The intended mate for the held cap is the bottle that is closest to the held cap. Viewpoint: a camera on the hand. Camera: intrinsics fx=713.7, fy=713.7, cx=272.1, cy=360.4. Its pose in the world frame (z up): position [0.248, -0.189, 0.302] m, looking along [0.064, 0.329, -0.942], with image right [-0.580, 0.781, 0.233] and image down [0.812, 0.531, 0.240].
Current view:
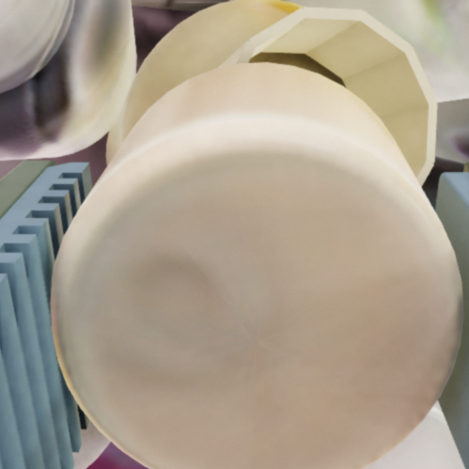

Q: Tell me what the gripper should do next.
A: Swing the held cap's rear end 12 degrees right and 16 degrees up in the image, pivoting on its leading end. Move the held cap 12.9 mm right and 12.2 mm up in the image. Then guide it straight on.
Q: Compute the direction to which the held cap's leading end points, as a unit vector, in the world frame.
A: [-0.34, 0.00, -0.94]
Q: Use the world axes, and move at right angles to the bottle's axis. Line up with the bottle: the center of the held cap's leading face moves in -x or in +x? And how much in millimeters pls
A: -x, 17.5 mm
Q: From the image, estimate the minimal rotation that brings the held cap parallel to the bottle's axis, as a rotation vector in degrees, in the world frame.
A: [0, -20, 0]
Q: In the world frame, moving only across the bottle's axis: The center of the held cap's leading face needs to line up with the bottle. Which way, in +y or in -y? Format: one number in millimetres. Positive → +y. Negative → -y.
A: +3.1
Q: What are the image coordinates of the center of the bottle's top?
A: [331, 132]
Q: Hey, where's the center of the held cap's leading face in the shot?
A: [261, 224]
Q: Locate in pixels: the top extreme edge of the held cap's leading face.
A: [260, 61]
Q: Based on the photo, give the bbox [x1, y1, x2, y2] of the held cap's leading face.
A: [108, 62, 412, 355]
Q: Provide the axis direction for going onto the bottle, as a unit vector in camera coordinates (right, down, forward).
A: [-0.23, -0.24, 0.94]
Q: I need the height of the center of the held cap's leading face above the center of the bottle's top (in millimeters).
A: 10.8 mm
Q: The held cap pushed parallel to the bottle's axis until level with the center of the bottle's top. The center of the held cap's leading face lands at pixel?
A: [244, 220]
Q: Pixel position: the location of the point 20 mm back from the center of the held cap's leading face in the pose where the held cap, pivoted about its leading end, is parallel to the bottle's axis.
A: [302, 236]
